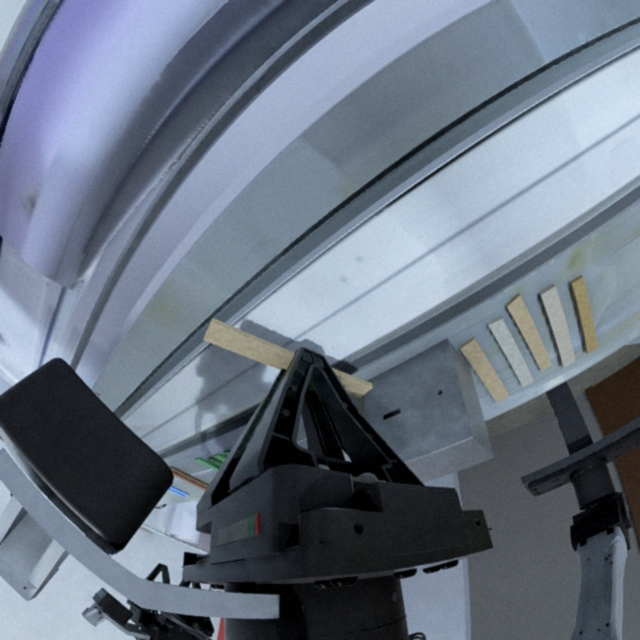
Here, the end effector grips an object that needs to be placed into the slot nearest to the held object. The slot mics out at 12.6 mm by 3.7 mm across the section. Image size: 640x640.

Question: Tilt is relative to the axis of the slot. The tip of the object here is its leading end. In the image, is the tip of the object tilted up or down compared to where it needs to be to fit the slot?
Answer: up

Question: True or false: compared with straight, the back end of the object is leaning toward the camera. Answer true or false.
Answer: false

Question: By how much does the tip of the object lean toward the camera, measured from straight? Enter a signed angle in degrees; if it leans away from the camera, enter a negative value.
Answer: 2°

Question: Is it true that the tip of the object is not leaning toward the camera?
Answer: No

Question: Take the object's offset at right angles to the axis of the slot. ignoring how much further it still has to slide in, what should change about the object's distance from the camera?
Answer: make it farther
